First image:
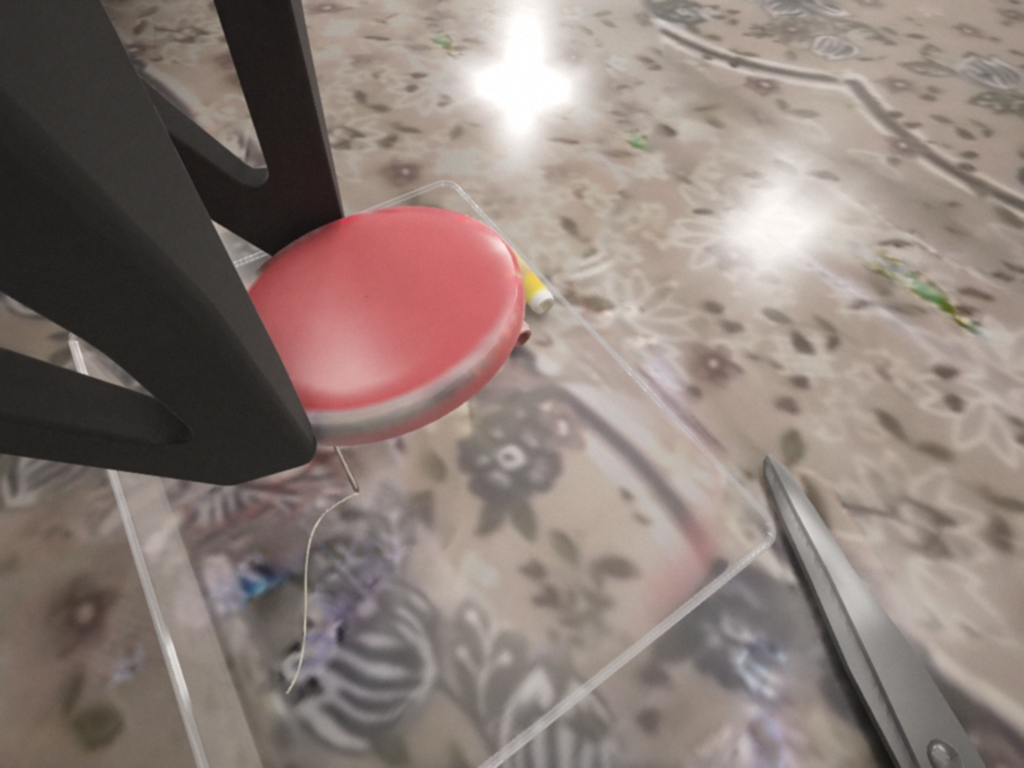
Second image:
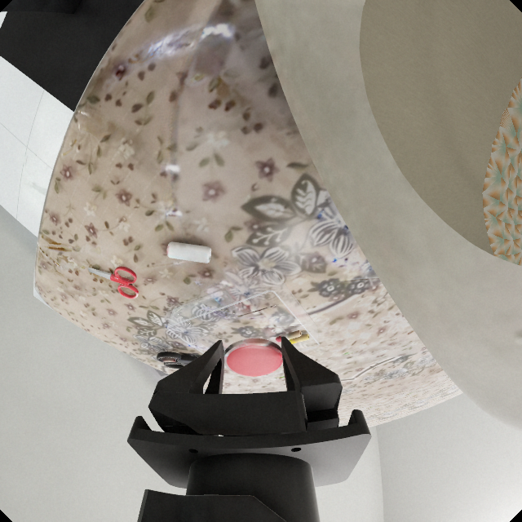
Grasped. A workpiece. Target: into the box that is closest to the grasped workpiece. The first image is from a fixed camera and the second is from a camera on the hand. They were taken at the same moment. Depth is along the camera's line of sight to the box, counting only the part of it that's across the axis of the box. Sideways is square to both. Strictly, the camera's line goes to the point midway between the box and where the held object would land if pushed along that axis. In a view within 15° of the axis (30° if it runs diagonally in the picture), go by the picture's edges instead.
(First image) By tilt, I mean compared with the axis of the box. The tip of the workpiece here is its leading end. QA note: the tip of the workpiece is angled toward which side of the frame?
Right

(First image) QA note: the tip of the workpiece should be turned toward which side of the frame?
Left

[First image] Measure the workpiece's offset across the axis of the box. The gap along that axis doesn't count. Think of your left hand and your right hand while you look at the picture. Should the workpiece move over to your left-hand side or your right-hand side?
It should move over to the left-hand side.

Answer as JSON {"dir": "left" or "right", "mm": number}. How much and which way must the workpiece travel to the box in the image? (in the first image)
{"dir": "left", "mm": 3.0}

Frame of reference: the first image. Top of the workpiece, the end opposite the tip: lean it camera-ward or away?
Camera-ward

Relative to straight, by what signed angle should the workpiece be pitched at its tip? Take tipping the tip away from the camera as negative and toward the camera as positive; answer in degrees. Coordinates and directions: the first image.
-8°

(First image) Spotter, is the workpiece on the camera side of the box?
No

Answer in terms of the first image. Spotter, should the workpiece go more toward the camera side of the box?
Yes
